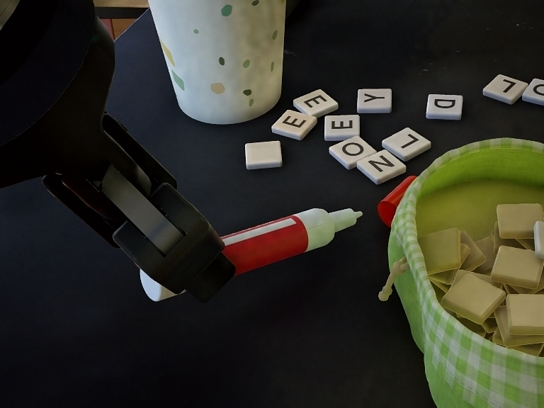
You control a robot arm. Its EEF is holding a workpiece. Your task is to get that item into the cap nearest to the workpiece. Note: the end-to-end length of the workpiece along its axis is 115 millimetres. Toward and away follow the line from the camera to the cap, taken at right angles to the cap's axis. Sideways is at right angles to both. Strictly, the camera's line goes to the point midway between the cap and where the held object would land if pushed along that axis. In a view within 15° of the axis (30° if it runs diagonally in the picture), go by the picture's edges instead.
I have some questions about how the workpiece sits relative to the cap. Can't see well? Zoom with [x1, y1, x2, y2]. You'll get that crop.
[310, 170, 420, 280]
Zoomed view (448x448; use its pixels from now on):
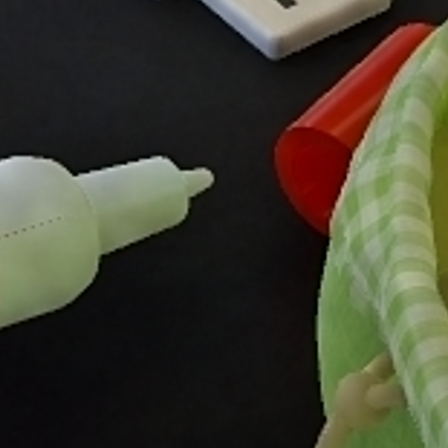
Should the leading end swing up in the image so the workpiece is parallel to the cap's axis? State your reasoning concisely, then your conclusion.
Leading end at [209, 176]
20 mm back along its center line: [72, 220]
If it were straight, that would be at [95, 265]
The difference has a component of 49.2 px up in the image
At about 8.82 px/mm, that's 49.2 / 8.82 = 5.6 mm
Its tail end leans asin(5.6 / 20) = 16° that way, so its leading end points down in the image
=> yes
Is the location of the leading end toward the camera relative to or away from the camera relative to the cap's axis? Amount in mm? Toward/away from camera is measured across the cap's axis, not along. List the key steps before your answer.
Leading end at [209, 176], cap at [327, 185]
Gap along the axis ≈ 9.7 mm
Pushed straight in, it lands at [262, 134]
Its miss has a component of 19.0 px away from the camera
Scale that way ≈ 5.05 px/mm
Offset = 19.0 / 5.05 = 3.8 mm
=> 3.8 mm away
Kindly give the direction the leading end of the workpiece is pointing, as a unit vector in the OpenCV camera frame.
[0.82, -0.24, 0.52]
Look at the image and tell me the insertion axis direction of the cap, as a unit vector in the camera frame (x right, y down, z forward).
[0.69, -0.50, 0.52]
